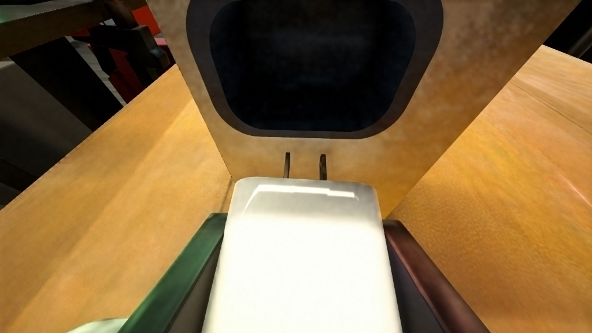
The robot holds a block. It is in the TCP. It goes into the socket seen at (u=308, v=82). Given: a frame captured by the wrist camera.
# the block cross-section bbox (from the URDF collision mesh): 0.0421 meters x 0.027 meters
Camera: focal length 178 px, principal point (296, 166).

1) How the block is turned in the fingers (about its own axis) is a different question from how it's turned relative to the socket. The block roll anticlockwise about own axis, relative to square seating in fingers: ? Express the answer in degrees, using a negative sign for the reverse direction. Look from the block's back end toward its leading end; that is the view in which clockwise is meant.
-1.4
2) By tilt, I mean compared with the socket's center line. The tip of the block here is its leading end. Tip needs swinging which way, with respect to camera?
Away from the camera.
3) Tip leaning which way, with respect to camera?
Toward the camera.
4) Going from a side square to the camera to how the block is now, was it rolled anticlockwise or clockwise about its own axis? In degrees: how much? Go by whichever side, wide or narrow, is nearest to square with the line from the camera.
clockwise, 3.1°
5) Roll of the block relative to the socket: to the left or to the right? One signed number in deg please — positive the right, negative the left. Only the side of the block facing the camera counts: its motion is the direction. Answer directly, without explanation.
2.5
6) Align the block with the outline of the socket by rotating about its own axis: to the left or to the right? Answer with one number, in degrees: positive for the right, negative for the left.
-2.5
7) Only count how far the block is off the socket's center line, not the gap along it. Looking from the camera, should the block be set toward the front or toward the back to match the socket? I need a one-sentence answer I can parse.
It should be set toward the front.
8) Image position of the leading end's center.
(305, 155)
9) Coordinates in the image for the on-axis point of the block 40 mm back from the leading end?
(301, 284)
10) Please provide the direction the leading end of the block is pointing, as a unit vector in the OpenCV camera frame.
[0.05, -0.87, 0.49]
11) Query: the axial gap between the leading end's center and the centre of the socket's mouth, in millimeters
1 mm
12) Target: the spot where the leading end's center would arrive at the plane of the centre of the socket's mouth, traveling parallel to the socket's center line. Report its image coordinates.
(305, 153)
